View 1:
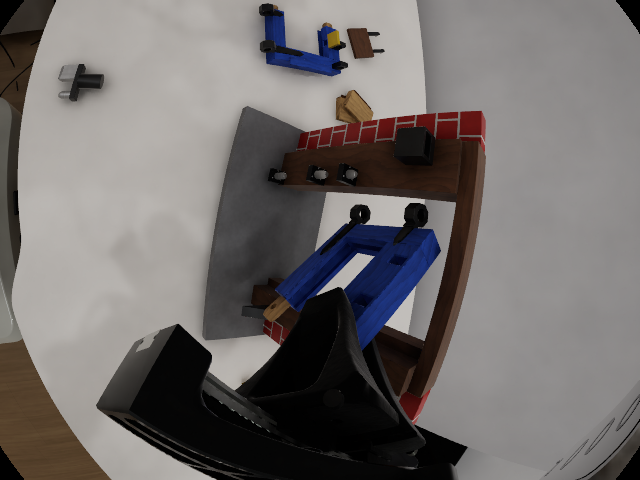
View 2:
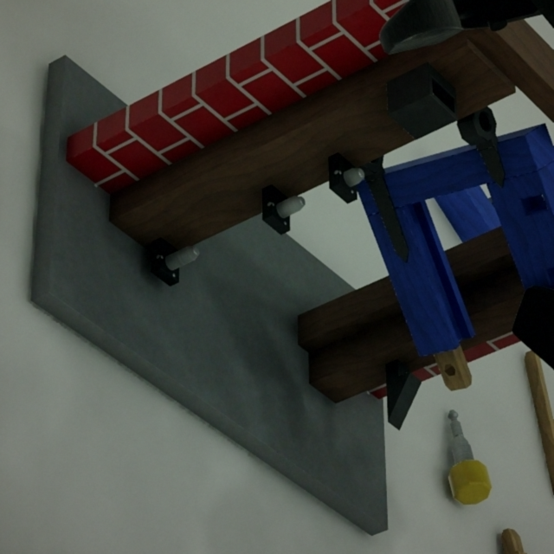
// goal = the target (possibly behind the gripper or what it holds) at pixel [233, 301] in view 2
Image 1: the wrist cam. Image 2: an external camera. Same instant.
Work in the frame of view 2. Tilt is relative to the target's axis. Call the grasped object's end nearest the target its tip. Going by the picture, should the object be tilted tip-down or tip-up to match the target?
tip-down

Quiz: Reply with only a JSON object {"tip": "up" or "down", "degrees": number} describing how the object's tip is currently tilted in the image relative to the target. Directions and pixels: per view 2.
{"tip": "up", "degrees": 8}

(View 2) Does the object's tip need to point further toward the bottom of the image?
Yes

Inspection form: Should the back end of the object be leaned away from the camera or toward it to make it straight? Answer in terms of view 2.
The back end should be leaned 11° away from the camera.

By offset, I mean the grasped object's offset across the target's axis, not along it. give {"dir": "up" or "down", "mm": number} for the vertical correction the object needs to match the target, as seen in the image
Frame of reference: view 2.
{"dir": "up", "mm": 13.2}

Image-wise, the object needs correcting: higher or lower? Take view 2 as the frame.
Higher

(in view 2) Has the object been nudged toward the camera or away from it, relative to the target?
Away from it

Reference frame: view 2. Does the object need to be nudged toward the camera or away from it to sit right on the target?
Toward it
